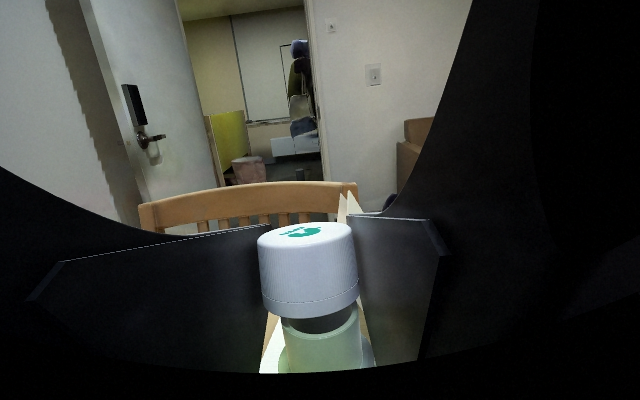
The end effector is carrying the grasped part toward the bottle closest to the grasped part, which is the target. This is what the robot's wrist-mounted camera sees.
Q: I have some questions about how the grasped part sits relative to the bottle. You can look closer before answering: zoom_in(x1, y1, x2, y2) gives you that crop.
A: zoom_in(210, 170, 410, 370)
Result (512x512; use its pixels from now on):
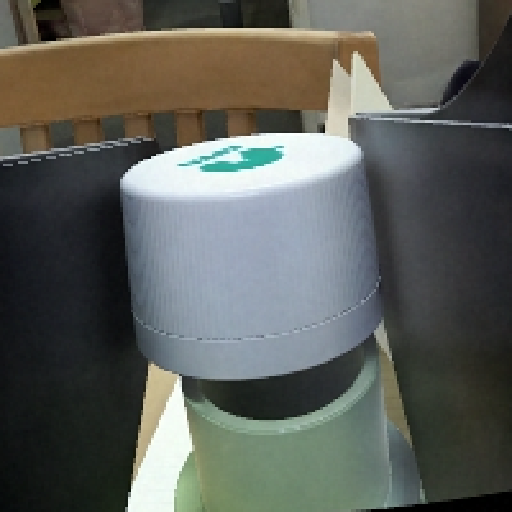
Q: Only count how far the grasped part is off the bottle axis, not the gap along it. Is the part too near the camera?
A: No
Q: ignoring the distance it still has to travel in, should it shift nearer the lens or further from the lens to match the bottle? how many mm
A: nearer the lens, 1.5 mm
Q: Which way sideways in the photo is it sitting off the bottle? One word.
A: left
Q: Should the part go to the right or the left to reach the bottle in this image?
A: The right
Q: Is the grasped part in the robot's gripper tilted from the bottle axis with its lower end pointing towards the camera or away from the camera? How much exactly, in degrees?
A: towards, 11.2 degrees
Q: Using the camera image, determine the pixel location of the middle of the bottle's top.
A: x=279, y=356
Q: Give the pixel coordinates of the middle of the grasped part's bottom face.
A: x=261, y=317
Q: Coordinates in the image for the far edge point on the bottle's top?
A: x=270, y=298
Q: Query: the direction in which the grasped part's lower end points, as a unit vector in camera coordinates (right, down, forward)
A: [0.12, 0.99, 0.12]
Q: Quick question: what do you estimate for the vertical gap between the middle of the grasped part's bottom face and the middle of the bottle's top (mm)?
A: 5.1 mm
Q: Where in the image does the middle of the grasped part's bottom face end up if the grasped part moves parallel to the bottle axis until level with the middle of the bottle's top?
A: x=266, y=351
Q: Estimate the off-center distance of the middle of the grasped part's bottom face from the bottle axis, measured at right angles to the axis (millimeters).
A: 2.2 mm
